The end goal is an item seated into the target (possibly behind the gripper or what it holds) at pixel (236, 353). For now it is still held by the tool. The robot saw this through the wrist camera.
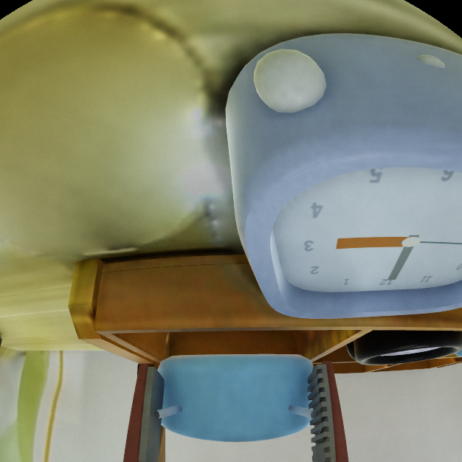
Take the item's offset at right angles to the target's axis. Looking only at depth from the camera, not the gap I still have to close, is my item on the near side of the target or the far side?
It's on the near side.

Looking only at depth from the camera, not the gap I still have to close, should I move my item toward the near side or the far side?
Toward the far side.

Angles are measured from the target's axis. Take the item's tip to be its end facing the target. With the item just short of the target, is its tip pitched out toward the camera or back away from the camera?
Out toward the camera
